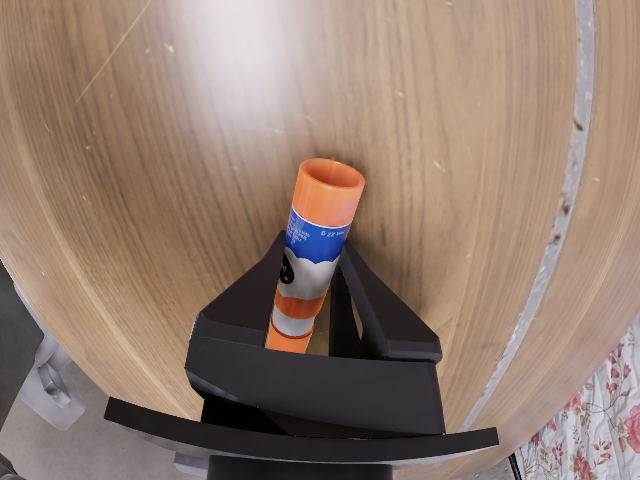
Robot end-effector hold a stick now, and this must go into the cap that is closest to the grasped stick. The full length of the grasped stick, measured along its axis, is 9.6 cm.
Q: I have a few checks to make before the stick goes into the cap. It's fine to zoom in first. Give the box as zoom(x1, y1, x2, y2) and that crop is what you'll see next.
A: zoom(170, 130, 390, 350)
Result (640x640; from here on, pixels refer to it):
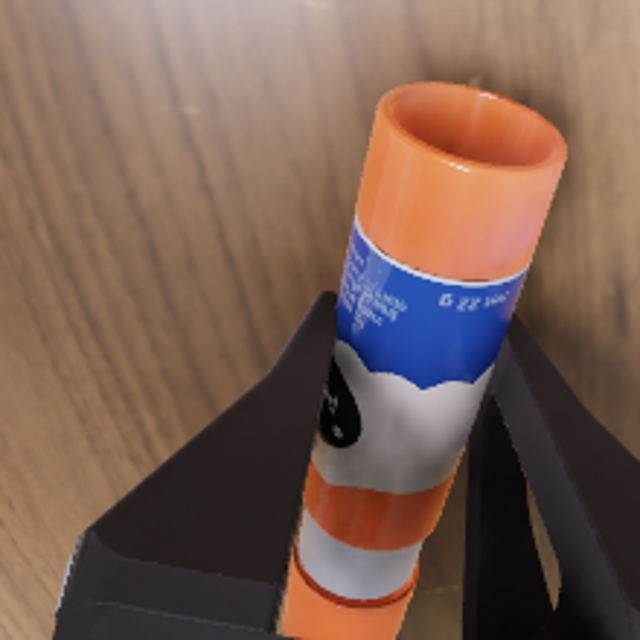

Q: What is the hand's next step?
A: Swing the stick's back end 5° away from the camera, pivoting on its leading end. Shift the stick 4.3 mm away from the camera. Then slide it straight in.
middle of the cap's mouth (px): [356, 559]
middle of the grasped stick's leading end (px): [356, 550]
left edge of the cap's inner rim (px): [299, 544]
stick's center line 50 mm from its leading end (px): [405, 372]
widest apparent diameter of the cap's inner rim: 119 px
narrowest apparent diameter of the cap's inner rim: 86 px
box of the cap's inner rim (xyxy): [297, 516, 414, 605]
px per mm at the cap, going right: 4.7
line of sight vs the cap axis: 42°
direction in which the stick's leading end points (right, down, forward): [-0.22, 0.77, 0.60]
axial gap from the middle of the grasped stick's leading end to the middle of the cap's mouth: 7.2 mm
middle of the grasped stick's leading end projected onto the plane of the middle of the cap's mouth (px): [351, 573]
